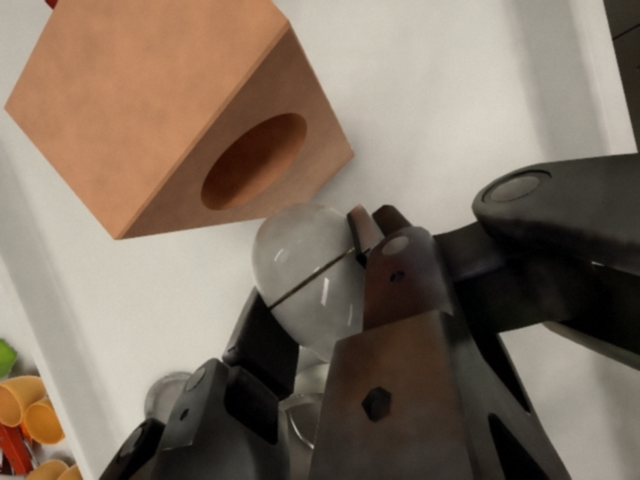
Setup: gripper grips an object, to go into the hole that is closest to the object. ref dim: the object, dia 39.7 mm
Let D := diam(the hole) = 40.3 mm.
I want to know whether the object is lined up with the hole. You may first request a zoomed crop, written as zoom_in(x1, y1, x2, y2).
zoom_in(90, 20, 470, 400)
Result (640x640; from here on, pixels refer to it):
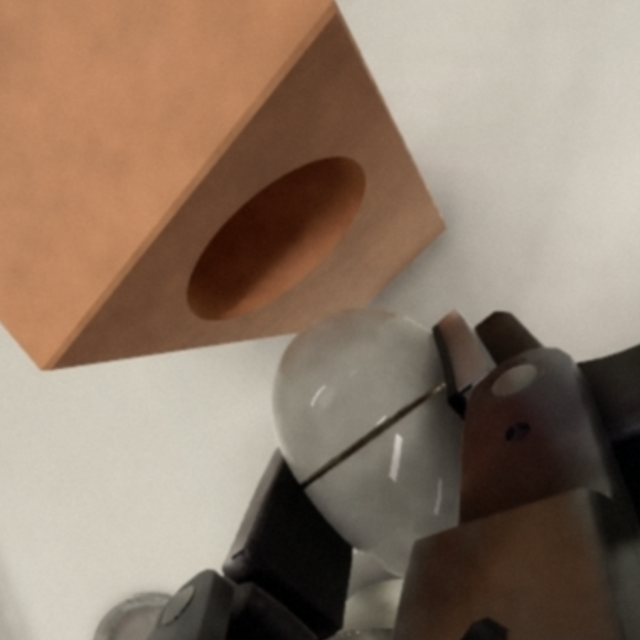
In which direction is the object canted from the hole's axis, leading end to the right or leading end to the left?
Right
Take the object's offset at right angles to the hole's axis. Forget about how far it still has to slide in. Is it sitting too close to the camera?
No
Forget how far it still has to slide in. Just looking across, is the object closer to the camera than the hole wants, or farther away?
farther away
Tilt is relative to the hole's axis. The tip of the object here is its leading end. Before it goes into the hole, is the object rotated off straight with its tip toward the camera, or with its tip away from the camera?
It's rotated with its tip away from the camera.
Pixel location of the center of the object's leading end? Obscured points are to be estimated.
[312, 326]
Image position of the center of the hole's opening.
[283, 247]
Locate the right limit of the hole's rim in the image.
[365, 178]
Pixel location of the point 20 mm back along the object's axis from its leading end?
[368, 404]
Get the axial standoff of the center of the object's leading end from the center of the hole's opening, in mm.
12
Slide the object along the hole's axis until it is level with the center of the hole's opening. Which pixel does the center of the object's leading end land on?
[273, 282]
